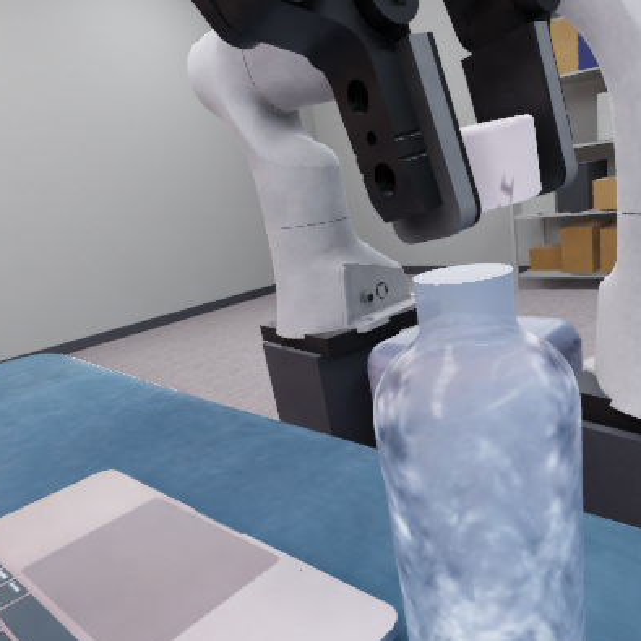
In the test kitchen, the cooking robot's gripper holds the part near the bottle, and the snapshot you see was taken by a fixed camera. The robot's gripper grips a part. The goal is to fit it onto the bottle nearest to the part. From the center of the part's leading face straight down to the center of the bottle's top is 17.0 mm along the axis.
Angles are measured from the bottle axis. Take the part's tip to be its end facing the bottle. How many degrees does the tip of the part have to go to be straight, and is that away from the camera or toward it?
4.7°, toward the camera
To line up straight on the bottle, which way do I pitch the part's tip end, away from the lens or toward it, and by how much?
Toward the lens, 4.7°
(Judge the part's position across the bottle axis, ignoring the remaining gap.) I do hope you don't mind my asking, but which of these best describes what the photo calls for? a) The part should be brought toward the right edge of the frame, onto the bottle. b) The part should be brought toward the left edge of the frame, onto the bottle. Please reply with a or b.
b
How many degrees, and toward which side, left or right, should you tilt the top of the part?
4.1 degrees, right
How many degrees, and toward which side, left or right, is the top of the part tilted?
4.1 degrees, left
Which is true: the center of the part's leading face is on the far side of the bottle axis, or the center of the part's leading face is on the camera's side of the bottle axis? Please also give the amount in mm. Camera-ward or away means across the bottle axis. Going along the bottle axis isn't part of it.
Unclear from this view: probably between 2.0 mm to the camera's side and 9.0 mm to the far side. A closer look or another angle would help.
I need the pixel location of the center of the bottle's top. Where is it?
(463, 273)
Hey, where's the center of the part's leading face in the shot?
(475, 203)
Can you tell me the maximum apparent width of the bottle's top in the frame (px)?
101 px
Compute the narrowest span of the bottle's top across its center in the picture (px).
18 px
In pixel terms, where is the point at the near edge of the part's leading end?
(478, 213)
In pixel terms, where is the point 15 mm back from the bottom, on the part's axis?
(465, 138)
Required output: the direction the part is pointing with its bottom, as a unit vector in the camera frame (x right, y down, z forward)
[0.20, 0.90, 0.39]
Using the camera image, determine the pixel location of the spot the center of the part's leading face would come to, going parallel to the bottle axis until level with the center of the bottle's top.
(481, 271)
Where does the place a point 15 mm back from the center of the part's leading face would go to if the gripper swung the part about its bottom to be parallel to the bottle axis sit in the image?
(469, 138)
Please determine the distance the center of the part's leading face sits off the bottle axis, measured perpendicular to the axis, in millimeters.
4.8 mm
